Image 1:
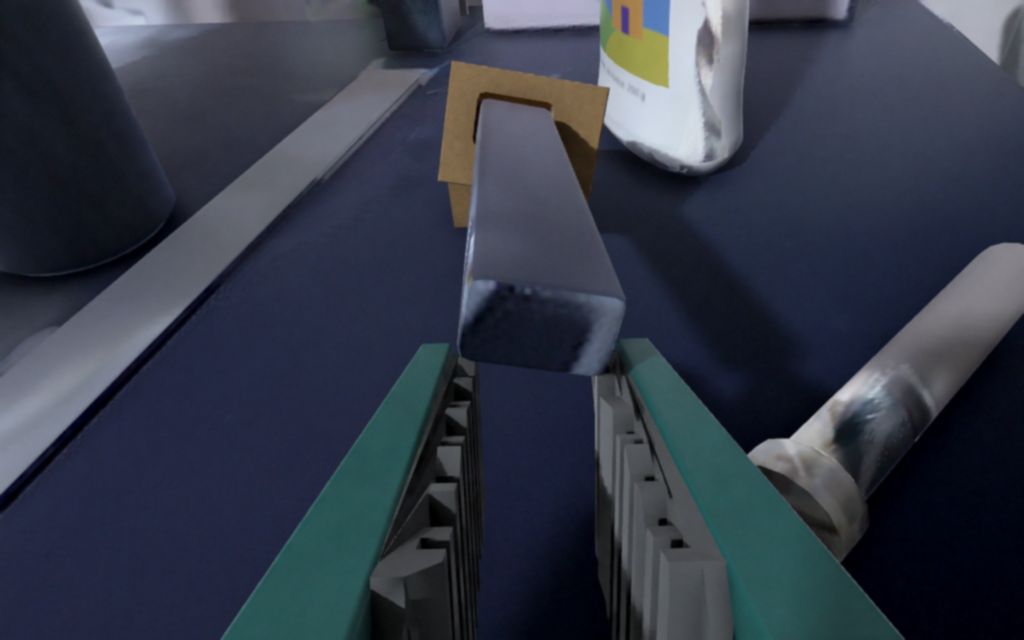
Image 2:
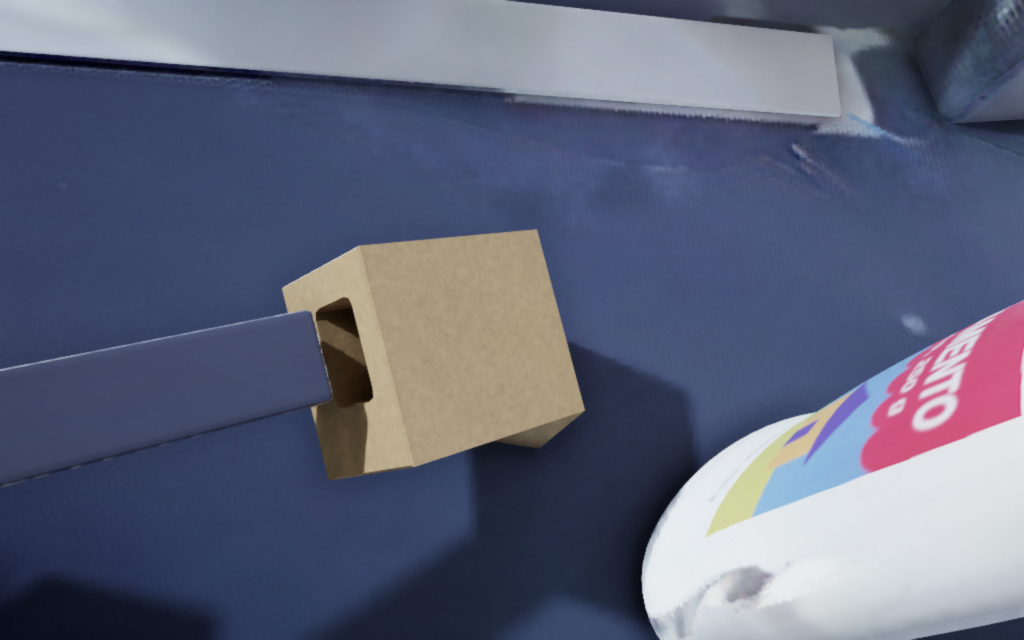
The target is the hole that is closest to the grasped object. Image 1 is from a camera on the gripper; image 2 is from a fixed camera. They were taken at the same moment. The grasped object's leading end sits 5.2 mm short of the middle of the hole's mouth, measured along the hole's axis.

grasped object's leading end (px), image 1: [513, 125]
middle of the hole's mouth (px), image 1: [513, 124]
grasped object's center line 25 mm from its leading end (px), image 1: [516, 154]
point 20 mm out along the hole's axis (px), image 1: [518, 122]
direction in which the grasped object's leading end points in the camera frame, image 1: [-0.03, -0.51, 0.86]
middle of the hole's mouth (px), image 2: [343, 354]
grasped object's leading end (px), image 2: [316, 357]
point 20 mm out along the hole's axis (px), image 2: [235, 375]
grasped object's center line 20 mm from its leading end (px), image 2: [195, 385]
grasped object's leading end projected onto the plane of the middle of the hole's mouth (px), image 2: [342, 352]
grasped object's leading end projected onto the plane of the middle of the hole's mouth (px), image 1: [511, 125]

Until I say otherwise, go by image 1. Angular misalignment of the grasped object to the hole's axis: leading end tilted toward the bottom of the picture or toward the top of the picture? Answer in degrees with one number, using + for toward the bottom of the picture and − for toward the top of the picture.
-13.5

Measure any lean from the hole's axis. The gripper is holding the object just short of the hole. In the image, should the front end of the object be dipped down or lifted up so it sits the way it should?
down

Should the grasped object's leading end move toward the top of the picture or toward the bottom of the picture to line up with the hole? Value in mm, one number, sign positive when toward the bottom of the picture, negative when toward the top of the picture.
-0.2

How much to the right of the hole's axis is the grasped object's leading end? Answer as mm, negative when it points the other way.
-0.4

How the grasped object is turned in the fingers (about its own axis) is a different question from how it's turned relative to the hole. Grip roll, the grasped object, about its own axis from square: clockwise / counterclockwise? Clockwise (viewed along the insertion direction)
clockwise

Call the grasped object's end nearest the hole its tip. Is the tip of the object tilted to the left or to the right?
The tip is tilted to the right.
